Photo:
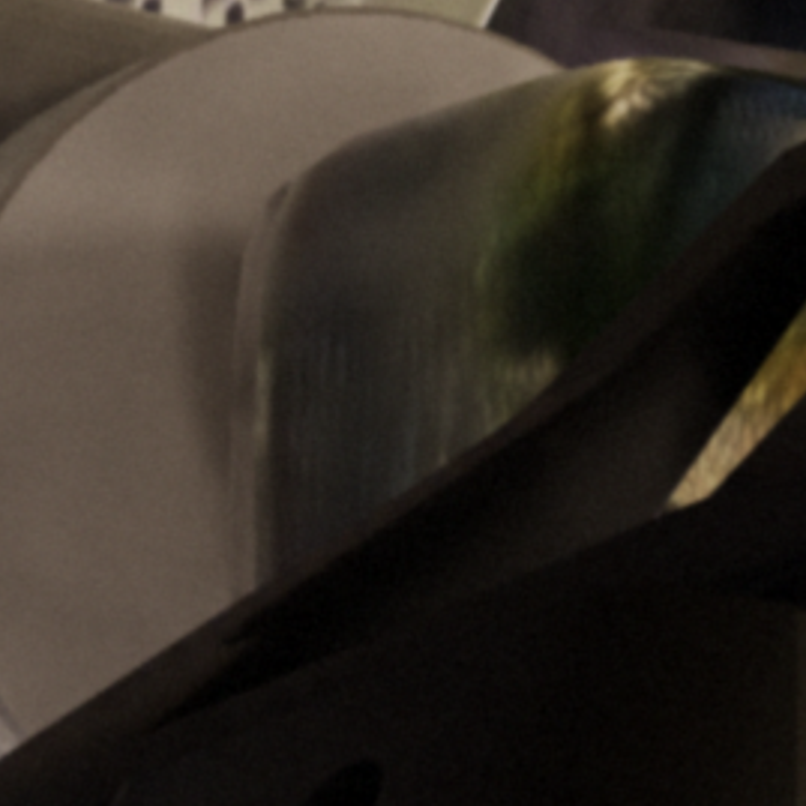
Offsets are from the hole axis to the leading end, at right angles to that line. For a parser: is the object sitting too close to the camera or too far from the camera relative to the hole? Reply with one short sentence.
It is too close to the camera.

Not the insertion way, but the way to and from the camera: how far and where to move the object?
6.2 mm farther from the camera

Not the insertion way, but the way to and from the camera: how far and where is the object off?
6.2 mm too close to the camera
